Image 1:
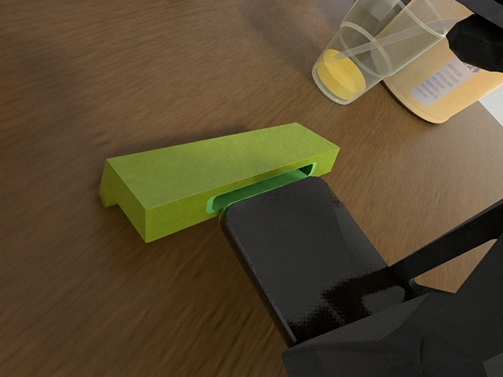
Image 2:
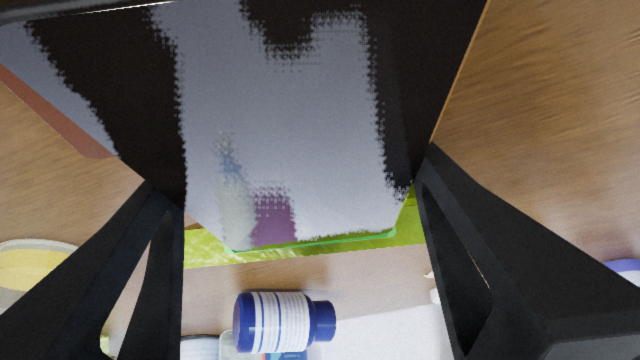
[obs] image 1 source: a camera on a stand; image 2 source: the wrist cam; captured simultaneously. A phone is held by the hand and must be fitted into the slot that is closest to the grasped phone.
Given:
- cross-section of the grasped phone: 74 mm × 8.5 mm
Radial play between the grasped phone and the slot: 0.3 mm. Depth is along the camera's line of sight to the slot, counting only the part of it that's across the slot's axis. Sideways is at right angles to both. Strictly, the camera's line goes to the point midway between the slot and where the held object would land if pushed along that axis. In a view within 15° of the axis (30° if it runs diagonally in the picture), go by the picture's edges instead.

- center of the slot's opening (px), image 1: (269, 184)
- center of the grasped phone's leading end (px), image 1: (271, 190)
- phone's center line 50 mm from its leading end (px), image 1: (327, 274)
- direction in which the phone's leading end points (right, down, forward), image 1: [-0.51, -0.80, 0.32]
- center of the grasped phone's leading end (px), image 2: (312, 234)
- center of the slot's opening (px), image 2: (308, 235)
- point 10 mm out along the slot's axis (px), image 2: (307, 238)
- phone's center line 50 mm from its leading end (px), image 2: (301, 202)
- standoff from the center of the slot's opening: 4.3 mm
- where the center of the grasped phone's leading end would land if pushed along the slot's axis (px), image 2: (312, 233)
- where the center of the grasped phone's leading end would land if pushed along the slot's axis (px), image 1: (266, 186)
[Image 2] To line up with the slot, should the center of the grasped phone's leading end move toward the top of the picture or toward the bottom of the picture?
down
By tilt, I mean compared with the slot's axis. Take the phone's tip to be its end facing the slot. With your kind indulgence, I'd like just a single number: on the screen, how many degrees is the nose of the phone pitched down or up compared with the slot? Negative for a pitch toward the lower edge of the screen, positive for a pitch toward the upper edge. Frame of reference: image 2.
-21°
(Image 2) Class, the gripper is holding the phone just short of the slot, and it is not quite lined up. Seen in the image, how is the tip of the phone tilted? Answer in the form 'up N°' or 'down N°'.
down 21°
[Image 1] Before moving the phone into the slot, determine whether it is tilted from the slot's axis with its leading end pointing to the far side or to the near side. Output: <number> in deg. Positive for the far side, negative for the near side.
-13
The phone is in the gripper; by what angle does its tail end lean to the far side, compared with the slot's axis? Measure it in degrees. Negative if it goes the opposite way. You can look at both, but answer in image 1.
13
